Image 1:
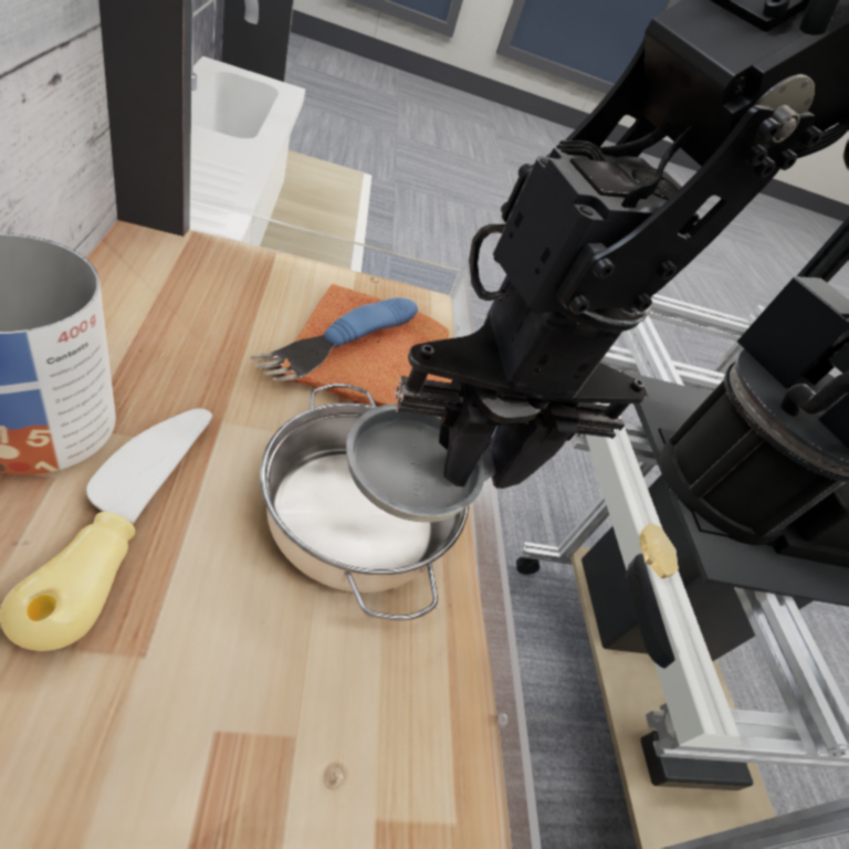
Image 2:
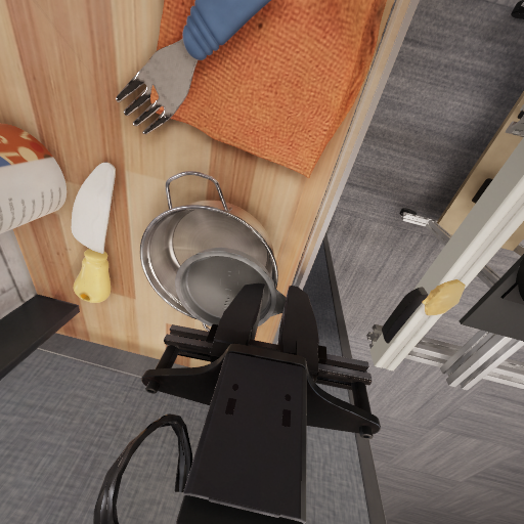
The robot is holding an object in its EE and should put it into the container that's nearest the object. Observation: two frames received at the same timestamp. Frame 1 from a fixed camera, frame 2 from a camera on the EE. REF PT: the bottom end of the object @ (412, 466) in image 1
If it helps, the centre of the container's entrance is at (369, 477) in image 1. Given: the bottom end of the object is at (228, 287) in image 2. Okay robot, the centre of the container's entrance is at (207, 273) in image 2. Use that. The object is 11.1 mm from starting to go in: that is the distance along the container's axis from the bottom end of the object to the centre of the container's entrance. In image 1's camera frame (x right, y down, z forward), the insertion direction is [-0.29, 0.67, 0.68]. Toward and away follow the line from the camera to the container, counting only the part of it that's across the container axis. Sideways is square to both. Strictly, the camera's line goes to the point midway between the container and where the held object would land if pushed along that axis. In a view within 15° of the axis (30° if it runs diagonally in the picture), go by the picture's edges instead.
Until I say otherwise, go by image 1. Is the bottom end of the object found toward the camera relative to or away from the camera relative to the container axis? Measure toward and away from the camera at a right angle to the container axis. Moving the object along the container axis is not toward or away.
Away
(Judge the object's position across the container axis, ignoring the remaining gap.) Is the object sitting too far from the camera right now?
Yes
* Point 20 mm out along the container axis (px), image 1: (380, 449)
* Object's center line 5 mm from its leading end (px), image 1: (415, 459)
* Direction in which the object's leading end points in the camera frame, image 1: [-0.29, 0.67, 0.68]
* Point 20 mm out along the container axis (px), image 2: (197, 291)
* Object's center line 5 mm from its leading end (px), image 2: (226, 292)
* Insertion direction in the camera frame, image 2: [0.13, -0.52, 0.84]
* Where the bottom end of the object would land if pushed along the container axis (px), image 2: (232, 277)
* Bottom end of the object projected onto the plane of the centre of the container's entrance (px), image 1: (406, 481)
